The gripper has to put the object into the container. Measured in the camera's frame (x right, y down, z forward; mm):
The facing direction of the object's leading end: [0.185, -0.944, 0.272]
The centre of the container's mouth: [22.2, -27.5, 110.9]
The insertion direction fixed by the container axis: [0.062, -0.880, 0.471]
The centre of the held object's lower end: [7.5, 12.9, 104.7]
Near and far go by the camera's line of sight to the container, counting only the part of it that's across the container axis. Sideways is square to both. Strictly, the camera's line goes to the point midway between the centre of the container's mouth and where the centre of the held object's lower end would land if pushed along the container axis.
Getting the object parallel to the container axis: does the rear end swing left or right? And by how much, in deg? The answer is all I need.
9 deg right

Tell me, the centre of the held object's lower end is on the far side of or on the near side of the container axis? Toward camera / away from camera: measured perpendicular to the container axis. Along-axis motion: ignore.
Far side

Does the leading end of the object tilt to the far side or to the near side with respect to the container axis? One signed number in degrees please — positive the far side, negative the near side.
-11

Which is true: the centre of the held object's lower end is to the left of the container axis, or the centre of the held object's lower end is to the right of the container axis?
Left
